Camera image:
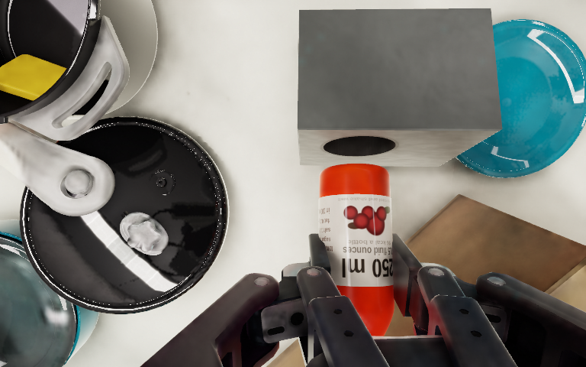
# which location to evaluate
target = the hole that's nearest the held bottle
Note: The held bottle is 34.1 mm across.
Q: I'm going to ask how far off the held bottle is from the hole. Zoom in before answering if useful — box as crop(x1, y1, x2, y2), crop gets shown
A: crop(210, 100, 460, 350)
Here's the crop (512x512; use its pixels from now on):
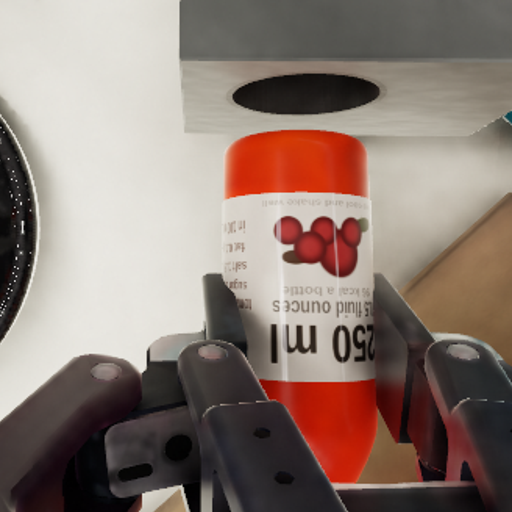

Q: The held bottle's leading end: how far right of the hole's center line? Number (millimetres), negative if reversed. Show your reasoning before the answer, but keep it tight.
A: Leading end at (294, 142), hole at (304, 96)
Gap along the axis ≈ 11.2 mm
Pushed straight in, it lands at (293, 96)
Its miss has a component of 11.1 px left
Scale that way ≈ 4.22 px/mm
Offset = 11.1 / 4.22 = 2.6 mm
So: -2.6

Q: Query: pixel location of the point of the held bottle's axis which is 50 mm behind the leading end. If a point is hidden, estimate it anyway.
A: (298, 359)

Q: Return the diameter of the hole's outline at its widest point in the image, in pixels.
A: 148 px

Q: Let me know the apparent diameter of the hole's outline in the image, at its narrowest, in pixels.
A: 41 px

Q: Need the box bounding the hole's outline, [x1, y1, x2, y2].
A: [232, 73, 380, 114]

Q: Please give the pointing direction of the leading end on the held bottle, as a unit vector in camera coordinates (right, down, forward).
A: [0.01, -0.98, 0.18]

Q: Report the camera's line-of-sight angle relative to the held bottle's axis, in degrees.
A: 77°
